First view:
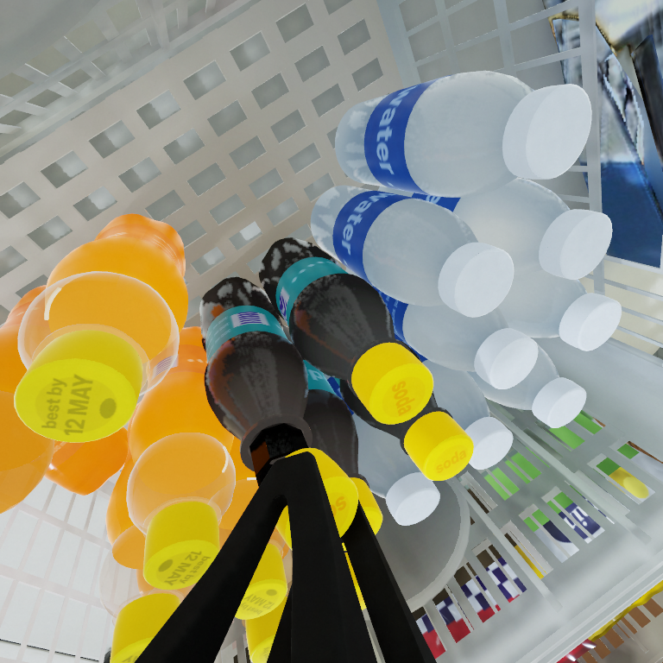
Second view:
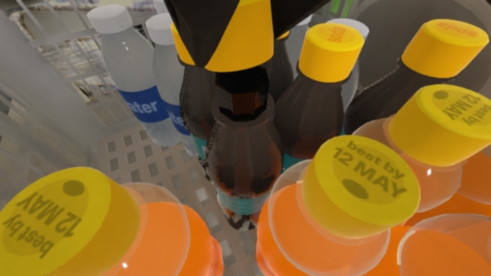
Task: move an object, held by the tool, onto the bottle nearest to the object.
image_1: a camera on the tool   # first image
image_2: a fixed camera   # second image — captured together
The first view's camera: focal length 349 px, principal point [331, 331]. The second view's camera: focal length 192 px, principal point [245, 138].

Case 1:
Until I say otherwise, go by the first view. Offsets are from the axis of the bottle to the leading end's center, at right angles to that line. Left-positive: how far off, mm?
-3.3 mm
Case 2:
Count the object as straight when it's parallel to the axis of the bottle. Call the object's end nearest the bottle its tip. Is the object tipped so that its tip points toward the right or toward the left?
Its tip points toward the left.
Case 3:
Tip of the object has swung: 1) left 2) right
1
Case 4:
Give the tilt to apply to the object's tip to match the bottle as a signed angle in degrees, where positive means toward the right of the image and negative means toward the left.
+14°
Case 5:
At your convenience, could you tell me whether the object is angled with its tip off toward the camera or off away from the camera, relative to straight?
Away
